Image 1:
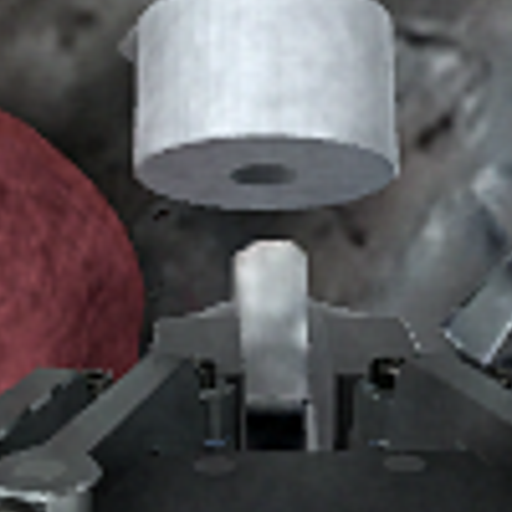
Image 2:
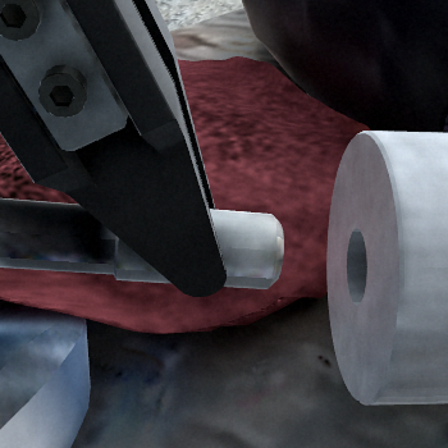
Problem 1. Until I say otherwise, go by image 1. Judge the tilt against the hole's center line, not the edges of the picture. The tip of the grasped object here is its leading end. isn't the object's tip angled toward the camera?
no

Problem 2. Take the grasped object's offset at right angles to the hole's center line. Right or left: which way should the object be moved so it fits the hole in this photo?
left

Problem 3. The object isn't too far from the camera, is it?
No, it isn't.
